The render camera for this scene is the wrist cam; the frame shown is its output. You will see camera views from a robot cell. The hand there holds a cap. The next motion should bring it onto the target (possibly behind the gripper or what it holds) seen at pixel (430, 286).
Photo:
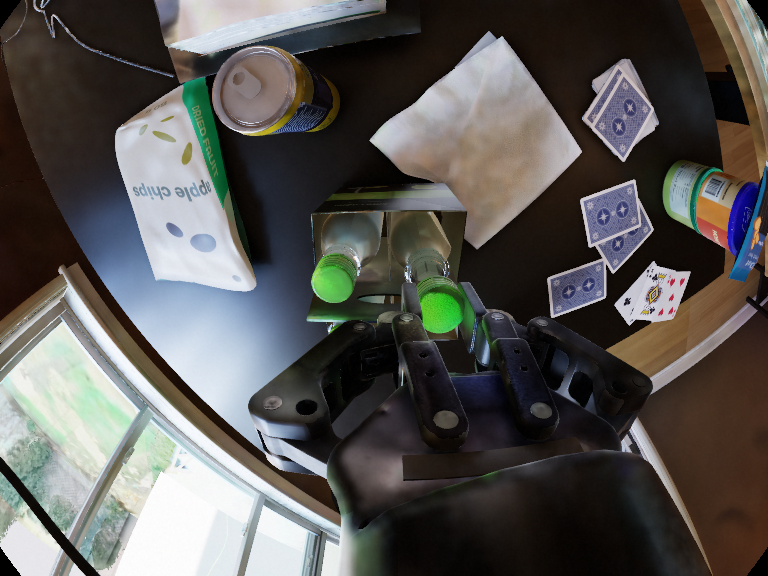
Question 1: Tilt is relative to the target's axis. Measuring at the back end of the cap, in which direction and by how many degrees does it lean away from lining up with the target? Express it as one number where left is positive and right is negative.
-4.5°
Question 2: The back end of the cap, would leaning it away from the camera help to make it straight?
Yes
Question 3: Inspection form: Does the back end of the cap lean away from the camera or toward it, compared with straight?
The back end leans 8.4° toward the camera.
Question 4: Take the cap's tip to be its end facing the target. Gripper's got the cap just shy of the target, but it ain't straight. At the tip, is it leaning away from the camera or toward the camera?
Away
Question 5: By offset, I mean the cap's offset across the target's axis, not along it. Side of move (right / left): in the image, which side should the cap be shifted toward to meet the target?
Left
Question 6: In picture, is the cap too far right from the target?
Yes
